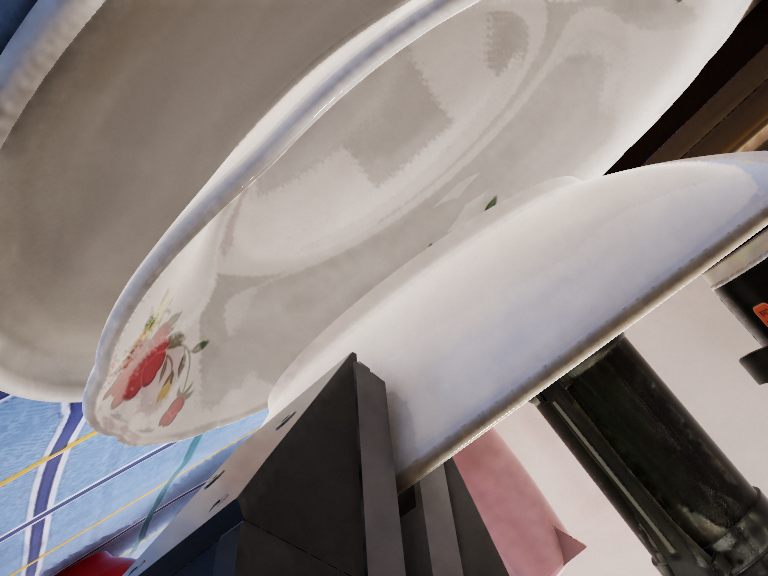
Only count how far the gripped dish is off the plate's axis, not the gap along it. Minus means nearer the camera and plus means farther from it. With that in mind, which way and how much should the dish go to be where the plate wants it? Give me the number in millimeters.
-9.9 mm

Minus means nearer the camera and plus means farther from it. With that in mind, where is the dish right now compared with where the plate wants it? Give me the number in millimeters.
+9.9 mm

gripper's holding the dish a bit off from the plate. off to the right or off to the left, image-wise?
to the left

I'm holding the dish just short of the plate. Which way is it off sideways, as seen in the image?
Left.
